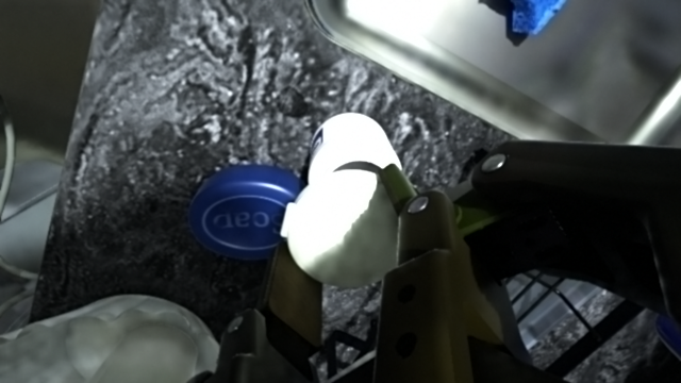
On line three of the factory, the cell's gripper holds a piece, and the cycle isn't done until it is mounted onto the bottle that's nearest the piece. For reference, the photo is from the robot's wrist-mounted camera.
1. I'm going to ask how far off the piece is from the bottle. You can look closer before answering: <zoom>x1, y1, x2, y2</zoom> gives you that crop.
<zoom>170, 30, 460, 320</zoom>
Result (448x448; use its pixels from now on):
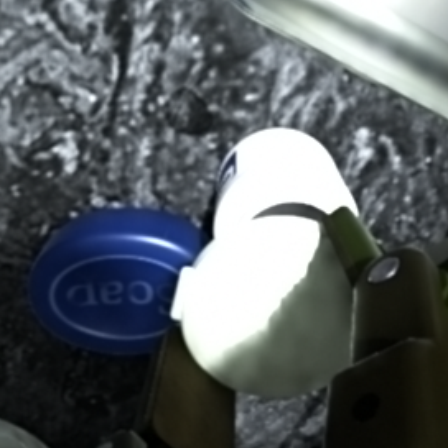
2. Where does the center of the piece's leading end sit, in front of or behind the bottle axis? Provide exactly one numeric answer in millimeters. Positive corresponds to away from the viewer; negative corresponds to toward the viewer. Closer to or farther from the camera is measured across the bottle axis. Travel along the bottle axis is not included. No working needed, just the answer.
-10.6
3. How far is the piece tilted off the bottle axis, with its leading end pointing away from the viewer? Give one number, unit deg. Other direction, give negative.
-0.2
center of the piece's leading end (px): [278, 302]
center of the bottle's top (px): [290, 252]
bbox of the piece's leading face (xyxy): [183, 215, 371, 379]
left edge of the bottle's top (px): [231, 263]
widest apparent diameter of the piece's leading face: 188 px
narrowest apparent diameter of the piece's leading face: 162 px
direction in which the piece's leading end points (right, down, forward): [-0.05, -0.42, 0.90]
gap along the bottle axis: 46.9 mm
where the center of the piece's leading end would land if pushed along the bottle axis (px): [266, 225]
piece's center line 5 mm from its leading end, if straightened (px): [279, 314]
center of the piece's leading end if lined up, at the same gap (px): [309, 336]
